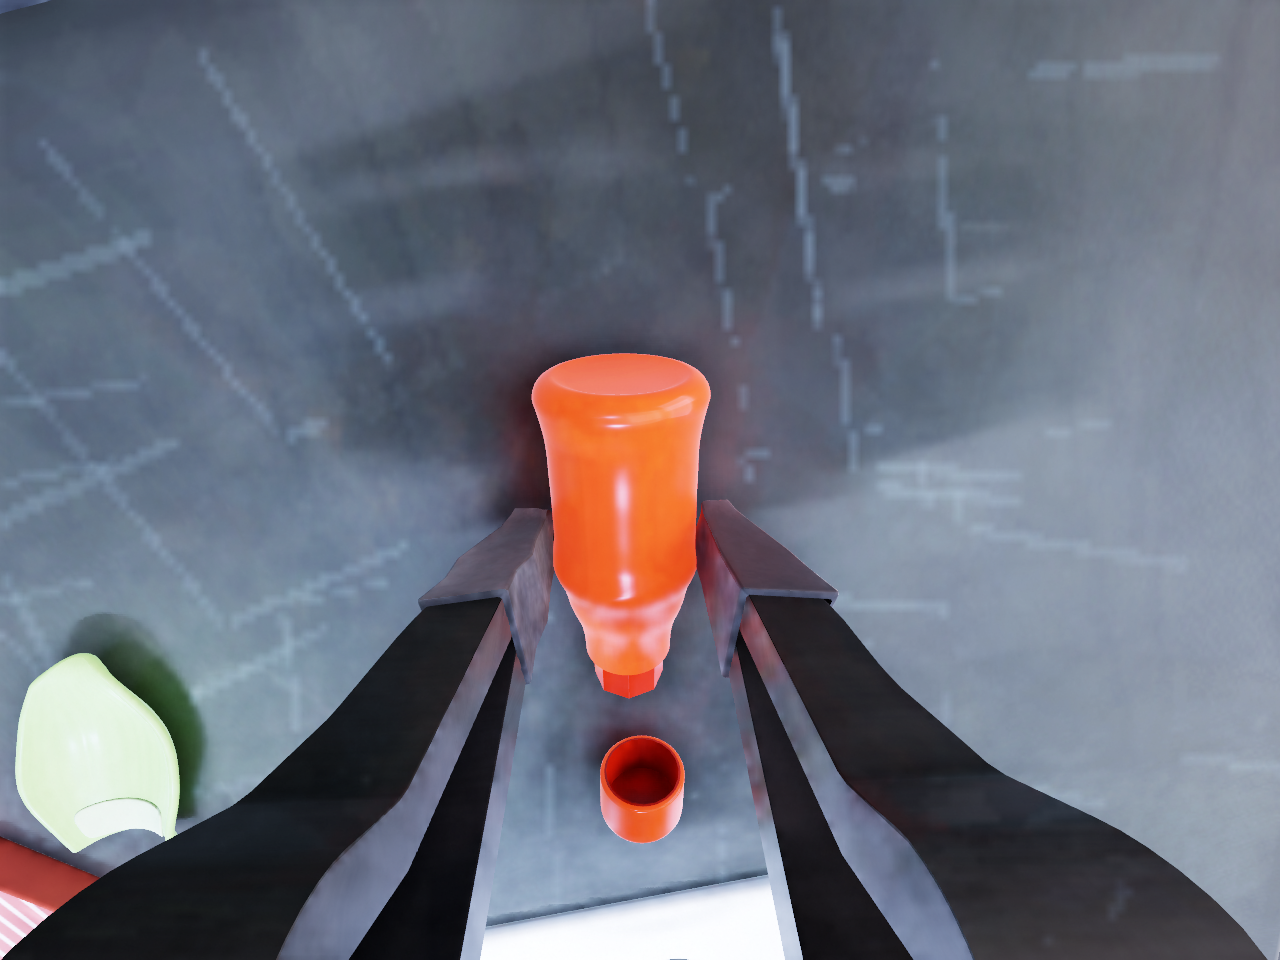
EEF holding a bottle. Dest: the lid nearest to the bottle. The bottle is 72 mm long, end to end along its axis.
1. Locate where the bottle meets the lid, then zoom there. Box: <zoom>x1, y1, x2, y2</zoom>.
<zoom>390, 370, 900, 880</zoom>
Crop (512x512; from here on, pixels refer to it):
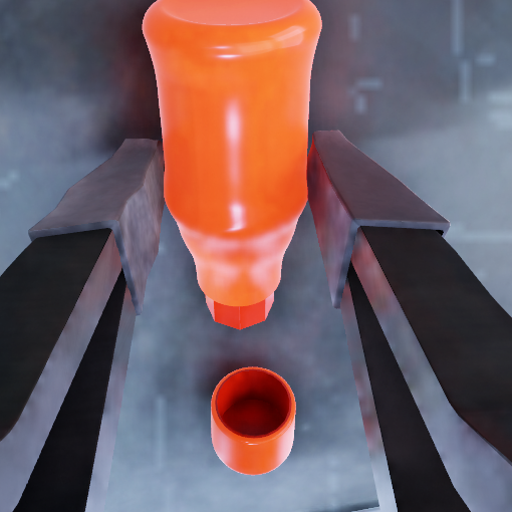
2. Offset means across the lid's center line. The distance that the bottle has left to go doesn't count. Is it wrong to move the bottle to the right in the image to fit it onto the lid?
No
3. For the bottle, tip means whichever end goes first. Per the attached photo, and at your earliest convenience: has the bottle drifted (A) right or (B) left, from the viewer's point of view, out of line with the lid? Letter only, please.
B
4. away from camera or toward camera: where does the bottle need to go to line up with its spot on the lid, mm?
toward camera, 7.2 mm
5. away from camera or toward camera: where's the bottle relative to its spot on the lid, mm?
away from camera, 7.2 mm
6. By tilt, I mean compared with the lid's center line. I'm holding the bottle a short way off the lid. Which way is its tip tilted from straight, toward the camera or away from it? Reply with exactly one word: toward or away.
away
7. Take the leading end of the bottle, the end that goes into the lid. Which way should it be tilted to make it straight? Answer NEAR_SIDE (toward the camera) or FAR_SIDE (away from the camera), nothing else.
NEAR_SIDE
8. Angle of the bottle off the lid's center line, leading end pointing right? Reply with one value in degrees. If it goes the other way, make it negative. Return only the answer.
1.3
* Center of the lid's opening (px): [253, 401]
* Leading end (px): [239, 301]
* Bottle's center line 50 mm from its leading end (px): [235, 114]
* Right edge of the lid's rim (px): [289, 401]
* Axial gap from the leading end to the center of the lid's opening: 23.9 mm
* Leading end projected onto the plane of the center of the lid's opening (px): [239, 375]
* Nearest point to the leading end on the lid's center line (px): [255, 324]
